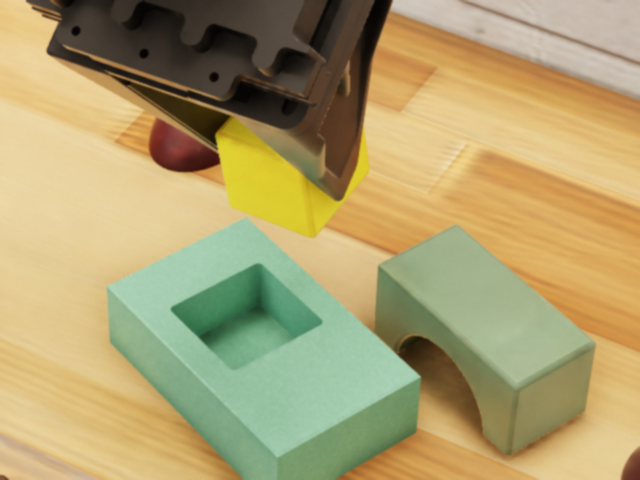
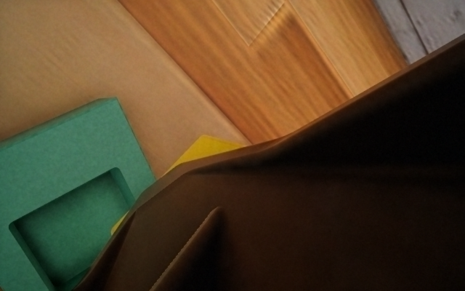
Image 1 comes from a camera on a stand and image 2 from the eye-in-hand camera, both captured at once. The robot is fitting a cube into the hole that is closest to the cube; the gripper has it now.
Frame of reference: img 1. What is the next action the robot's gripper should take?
Tilt the cube's tail end 8 degrees right and 3 degrees away from the camera, pivoting on its leading end. Roll it 19 degrees clockwise, as seen from its tail end. Move the cube 14.5 mm left and 15.3 mm towards the camera. Then guide it straight in.
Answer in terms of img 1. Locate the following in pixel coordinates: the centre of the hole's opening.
[246, 315]
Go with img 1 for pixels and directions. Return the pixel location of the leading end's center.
[300, 190]
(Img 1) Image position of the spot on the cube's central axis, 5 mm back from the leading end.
[298, 177]
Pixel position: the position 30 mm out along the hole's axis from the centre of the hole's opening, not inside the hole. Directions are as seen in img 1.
[246, 237]
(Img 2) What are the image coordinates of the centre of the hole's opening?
[91, 237]
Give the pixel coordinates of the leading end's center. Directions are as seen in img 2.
[198, 218]
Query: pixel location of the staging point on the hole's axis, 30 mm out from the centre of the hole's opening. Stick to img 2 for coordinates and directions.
[120, 276]
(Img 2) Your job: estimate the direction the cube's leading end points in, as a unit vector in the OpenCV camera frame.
[-0.41, -0.12, 0.91]
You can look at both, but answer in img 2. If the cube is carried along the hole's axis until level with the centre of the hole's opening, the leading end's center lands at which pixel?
[148, 191]
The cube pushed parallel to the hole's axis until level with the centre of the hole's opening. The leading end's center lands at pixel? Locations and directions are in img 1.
[297, 278]
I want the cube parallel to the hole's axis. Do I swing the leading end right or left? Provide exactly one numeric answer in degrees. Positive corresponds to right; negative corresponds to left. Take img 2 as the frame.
-8
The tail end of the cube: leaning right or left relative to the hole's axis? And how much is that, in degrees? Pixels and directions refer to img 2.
8 degrees left
